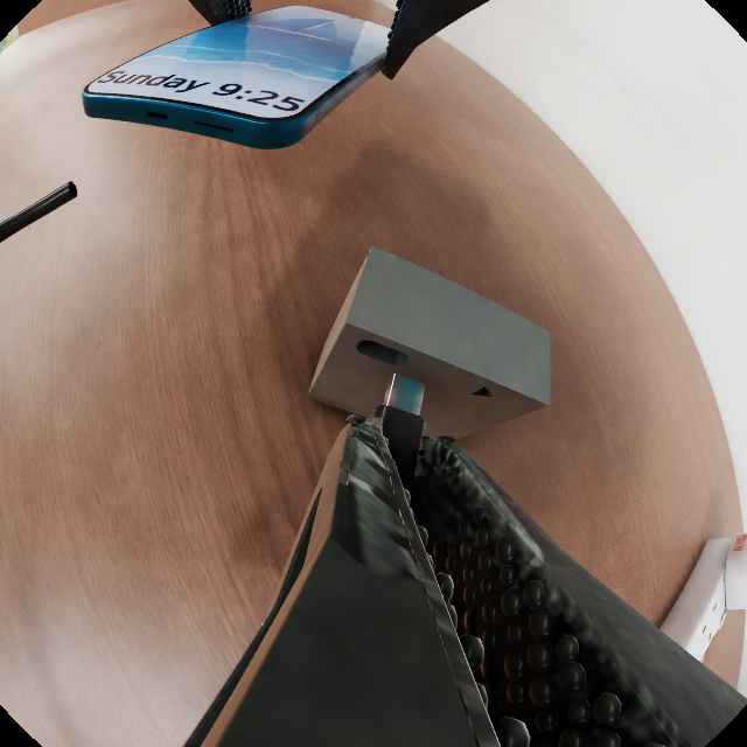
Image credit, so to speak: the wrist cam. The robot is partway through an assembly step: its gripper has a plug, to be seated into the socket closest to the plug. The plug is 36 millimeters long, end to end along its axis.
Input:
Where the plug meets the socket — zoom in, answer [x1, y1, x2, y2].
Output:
[330, 280, 510, 460]
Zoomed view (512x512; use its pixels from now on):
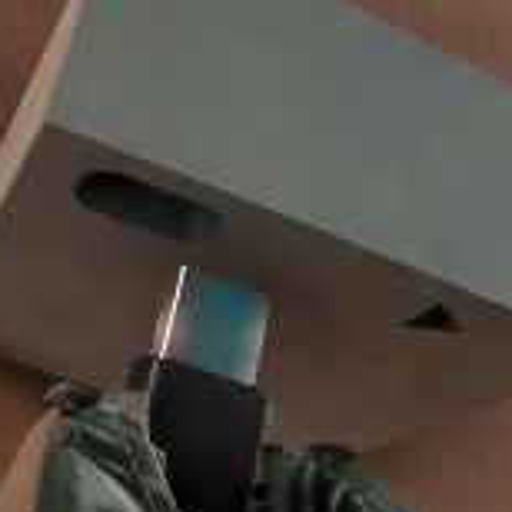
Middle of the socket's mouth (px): (150, 210)
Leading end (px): (221, 283)
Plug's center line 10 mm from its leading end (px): (194, 406)
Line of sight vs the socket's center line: 62°
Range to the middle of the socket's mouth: 7.5 cm
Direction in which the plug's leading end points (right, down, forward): [0.24, -0.89, 0.38]
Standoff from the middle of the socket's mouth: 3 mm
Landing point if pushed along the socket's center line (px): (229, 245)
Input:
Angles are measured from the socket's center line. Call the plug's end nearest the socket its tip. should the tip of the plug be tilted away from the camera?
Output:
yes
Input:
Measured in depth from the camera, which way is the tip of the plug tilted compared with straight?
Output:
Toward the camera
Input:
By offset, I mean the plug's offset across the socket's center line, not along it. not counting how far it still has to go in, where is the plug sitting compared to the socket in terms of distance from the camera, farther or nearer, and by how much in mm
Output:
farther, 3 mm
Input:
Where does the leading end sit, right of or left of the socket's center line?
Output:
Right
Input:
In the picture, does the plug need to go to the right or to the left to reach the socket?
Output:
It needs to go to the left.
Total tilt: 2°
